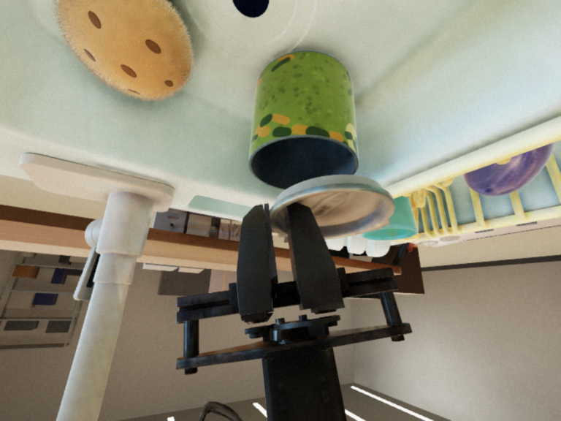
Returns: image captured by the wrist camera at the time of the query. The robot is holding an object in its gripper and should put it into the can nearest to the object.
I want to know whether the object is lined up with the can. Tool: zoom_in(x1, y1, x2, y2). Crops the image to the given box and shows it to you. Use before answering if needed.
zoom_in(160, 0, 470, 310)
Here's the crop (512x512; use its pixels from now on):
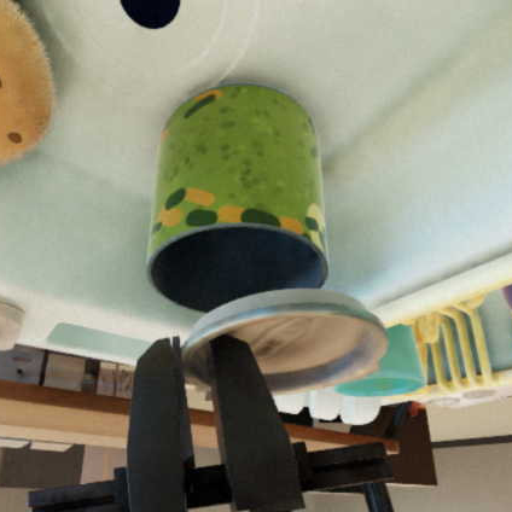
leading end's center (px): [277, 337]
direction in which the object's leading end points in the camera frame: [-0.05, -0.90, 0.43]

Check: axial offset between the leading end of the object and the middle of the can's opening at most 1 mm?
no
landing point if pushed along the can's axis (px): [275, 276]
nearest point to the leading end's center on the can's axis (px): [235, 339]
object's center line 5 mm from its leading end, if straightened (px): [278, 352]

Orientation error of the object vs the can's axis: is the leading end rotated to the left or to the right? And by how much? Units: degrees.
6° left

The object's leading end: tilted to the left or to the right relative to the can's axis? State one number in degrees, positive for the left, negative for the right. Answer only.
6

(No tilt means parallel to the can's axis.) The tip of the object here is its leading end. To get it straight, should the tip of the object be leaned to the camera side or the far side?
Lean it 5° to the camera side.

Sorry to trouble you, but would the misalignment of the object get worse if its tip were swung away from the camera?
Yes

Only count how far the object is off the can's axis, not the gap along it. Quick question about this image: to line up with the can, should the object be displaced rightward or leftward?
It should be displaced leftward.
